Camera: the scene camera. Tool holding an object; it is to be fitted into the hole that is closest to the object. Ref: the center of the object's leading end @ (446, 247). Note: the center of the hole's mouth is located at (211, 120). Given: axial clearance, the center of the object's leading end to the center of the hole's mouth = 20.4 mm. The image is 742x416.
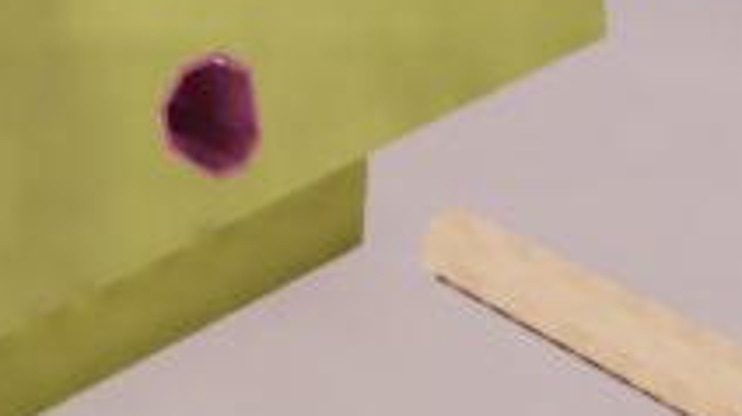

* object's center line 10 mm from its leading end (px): (559, 307)
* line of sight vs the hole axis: 39.5 deg
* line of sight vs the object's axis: 48.2 deg
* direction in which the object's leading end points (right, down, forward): [-0.60, -0.30, 0.74]
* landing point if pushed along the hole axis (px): (249, 164)

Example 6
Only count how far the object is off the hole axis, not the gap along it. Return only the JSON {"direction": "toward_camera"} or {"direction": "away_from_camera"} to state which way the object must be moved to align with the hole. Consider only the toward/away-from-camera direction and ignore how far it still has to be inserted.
{"direction": "toward_camera"}

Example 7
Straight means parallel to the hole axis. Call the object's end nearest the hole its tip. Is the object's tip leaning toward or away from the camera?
It's leaning toward the camera.

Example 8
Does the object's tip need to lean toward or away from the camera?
It needs to lean away from the camera.

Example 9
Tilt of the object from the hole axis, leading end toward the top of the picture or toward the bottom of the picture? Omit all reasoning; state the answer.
up
